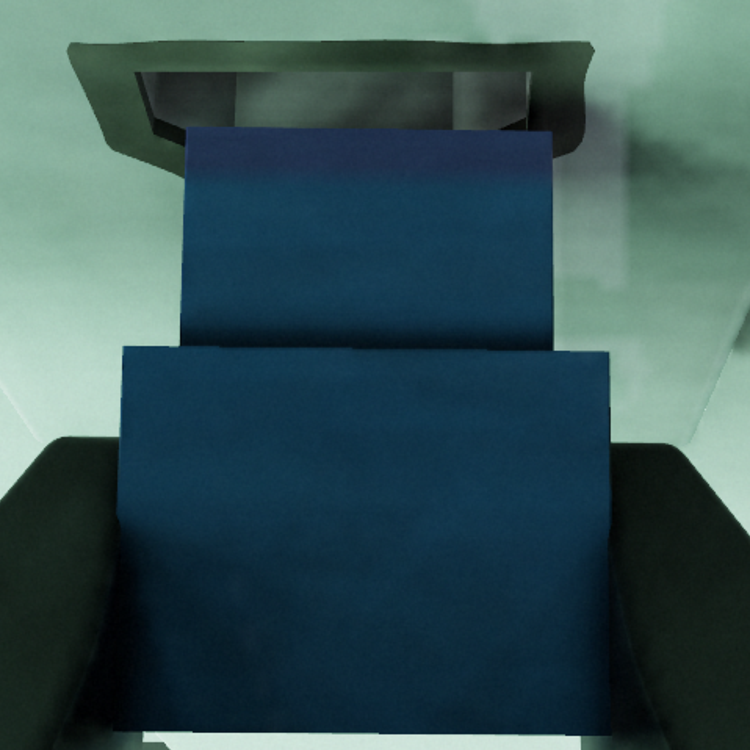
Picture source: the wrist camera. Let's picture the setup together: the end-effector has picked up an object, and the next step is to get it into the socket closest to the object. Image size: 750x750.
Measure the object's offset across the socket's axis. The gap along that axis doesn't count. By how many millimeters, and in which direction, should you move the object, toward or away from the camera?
2.0 mm away from the camera

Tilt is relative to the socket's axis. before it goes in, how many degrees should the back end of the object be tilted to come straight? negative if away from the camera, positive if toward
+9.7°

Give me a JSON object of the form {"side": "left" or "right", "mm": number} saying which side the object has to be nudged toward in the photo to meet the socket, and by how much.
{"side": "left", "mm": 1.7}

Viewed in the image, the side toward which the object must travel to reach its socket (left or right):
Left

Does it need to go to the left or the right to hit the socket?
left
